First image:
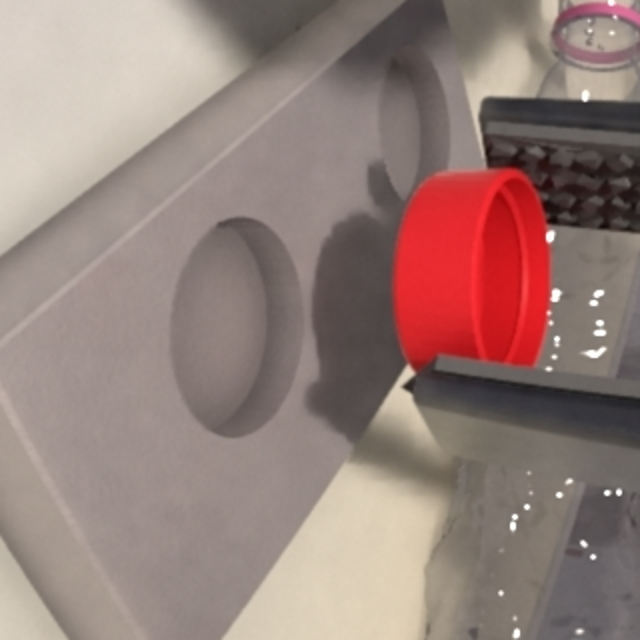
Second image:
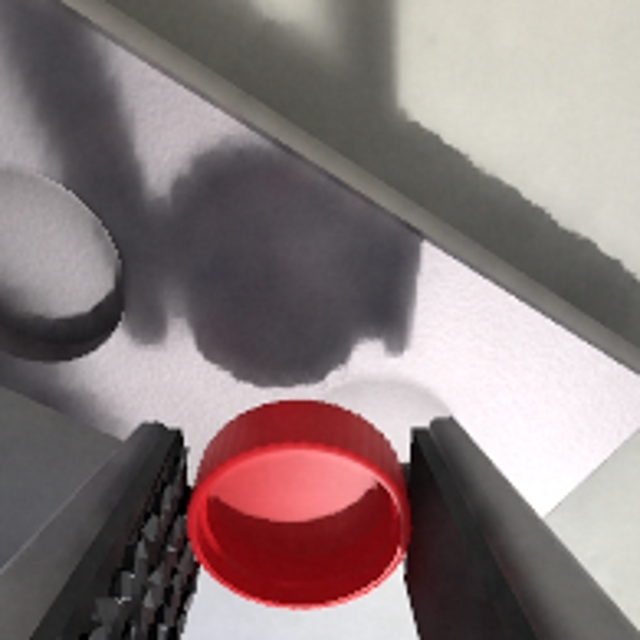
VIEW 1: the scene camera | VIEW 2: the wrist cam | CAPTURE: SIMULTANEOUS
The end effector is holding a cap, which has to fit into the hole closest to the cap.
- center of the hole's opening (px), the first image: [243, 327]
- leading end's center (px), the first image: [439, 280]
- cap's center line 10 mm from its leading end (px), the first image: [506, 280]
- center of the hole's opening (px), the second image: [372, 448]
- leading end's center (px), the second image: [300, 484]
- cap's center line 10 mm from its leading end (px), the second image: [298, 528]
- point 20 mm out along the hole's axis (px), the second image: [379, 518]
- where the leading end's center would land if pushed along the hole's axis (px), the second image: [305, 403]
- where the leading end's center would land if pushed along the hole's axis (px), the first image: [299, 278]
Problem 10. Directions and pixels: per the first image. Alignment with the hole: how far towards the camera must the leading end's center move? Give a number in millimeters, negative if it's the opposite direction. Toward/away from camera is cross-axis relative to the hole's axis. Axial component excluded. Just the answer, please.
+13.8
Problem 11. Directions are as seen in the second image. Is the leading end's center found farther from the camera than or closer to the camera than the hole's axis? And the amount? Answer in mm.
10.0 mm closer
